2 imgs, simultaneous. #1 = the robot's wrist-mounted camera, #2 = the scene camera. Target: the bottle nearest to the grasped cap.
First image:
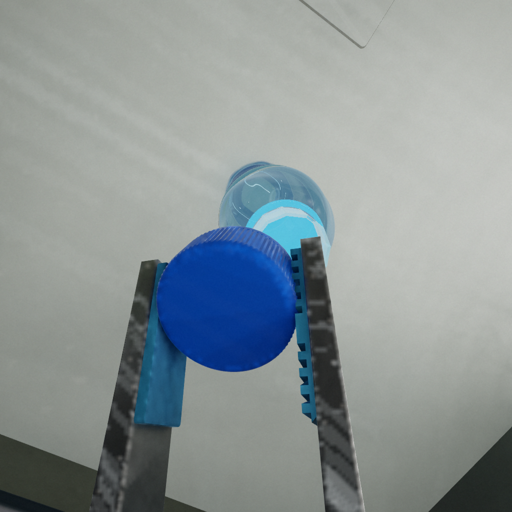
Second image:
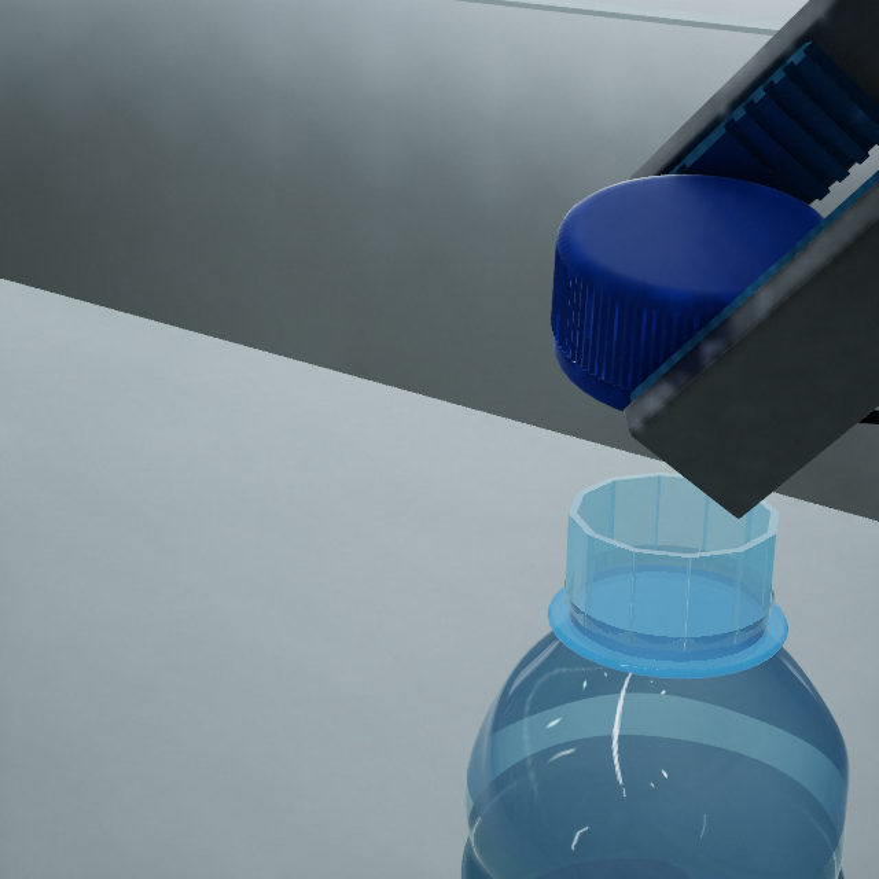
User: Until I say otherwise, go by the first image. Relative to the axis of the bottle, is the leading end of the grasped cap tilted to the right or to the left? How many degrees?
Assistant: Right, 12.3°
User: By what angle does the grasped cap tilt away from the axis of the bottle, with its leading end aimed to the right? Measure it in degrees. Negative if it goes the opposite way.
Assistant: 12.3
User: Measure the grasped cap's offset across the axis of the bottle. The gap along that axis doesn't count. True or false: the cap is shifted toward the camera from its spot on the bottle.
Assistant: True
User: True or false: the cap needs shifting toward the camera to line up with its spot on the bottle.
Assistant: False
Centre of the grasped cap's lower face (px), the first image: (238, 284)
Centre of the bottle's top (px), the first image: (290, 252)
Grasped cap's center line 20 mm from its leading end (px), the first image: (223, 312)
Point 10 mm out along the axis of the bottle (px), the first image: (294, 259)
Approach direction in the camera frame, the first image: [-0.06, -0.29, 0.95]
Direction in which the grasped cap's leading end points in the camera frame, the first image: [0.16, -0.31, 0.94]
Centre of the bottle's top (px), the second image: (674, 512)
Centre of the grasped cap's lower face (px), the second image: (688, 353)
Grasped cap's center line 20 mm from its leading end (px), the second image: (699, 234)
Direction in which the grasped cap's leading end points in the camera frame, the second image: [0.00, 0.83, 0.56]
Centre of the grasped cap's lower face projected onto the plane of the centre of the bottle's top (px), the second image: (675, 572)
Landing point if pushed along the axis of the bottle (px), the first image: (237, 253)
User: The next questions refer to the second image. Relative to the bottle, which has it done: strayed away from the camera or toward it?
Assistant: toward
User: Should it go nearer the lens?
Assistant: No
